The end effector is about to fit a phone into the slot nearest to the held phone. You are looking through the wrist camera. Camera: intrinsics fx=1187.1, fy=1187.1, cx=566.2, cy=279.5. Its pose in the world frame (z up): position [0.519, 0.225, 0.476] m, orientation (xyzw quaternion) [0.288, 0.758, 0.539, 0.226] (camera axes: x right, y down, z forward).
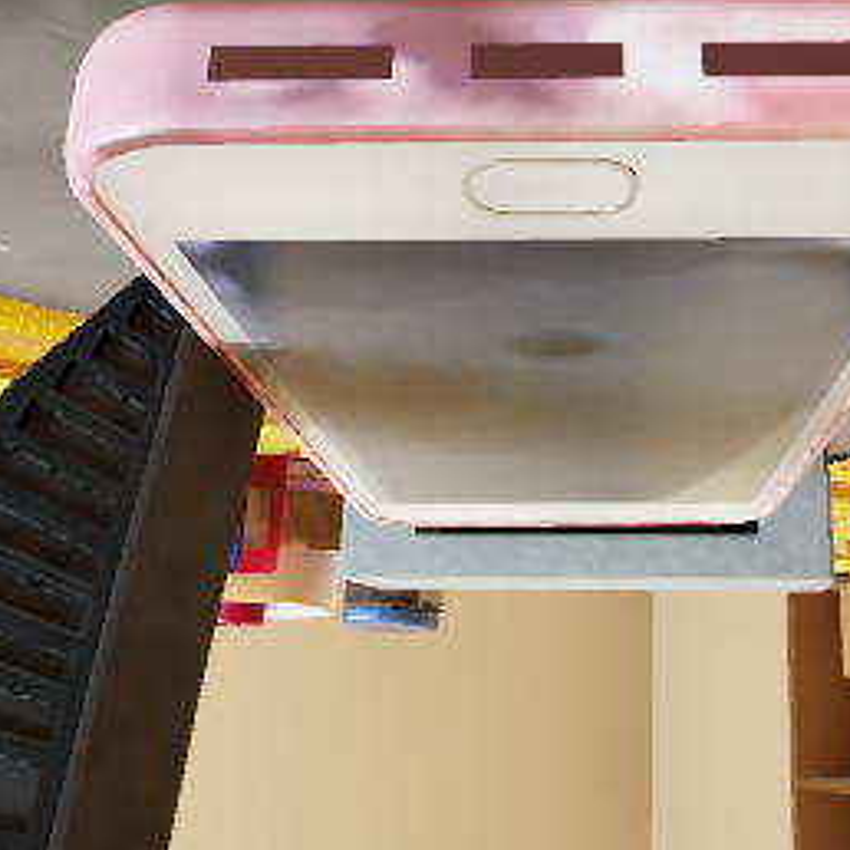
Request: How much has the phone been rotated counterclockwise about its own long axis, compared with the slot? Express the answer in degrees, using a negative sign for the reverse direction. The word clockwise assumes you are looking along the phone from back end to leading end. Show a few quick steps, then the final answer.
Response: Across its leading end, its midline runs from [400, 496] to [733, 495]
Matched to the slot, that would run from [401, 493] to [733, 498]
So it's rolled about 1° counterclockwise
So: 1

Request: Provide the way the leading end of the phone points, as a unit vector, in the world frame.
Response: [0.67, 0.74, 0.06]

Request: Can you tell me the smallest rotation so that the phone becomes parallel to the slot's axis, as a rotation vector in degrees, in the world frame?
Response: [-3, 2, 7]

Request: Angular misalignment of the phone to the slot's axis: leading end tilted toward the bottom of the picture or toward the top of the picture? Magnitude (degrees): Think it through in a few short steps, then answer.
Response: Leading end at [567, 496]
50 mm back along its center line: [563, 420]
If it were straight, that would be at [520, 441]
The difference has a component of 20.7 px toward the top of the picture
At about 7.31 px/mm, that's 20.7 / 7.31 = 2.8 mm
Its back end leans asin(2.8 / 50) = 3° that way, so its leading end points toward the bottom of the picture
So: 3° down

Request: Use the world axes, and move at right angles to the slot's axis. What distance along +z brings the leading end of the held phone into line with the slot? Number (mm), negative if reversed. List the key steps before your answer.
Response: Move right ≈ -0.8 mm, along [-0.81, 0.58, -0.03]
Move toward the bottom of the picture ≈ -4.1 mm, along [-0.03, 0.02, 1.00]
z: -0.8 × -0.03 + -4.1 × 1.0 = -4.1 mm
So: -4.1

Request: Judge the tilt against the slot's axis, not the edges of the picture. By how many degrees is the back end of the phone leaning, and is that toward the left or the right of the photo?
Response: 7°, toward the right.

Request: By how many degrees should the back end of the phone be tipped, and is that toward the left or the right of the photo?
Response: 7°, toward the left.

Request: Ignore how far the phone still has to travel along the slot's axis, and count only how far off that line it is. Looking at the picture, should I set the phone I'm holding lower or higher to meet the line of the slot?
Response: higher

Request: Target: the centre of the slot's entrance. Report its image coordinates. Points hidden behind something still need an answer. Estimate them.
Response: [584, 501]

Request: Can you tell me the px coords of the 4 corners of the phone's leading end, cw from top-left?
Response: [402, 466], [731, 465], [735, 525], [399, 527]

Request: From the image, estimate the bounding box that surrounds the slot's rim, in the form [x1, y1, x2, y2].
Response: [411, 467, 763, 535]

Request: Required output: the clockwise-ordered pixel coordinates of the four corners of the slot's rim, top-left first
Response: [415, 469], [761, 467], [763, 535], [411, 535]

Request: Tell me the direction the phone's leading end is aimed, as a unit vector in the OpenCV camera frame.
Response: [0.01, 0.37, 0.93]

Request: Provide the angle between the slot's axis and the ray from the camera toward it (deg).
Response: 10

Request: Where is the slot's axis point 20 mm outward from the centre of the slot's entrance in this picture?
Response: [573, 486]

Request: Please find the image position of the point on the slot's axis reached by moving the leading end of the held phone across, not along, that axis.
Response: [562, 472]

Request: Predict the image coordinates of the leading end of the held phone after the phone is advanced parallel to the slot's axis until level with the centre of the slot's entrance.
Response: [588, 521]

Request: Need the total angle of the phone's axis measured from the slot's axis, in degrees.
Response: 7
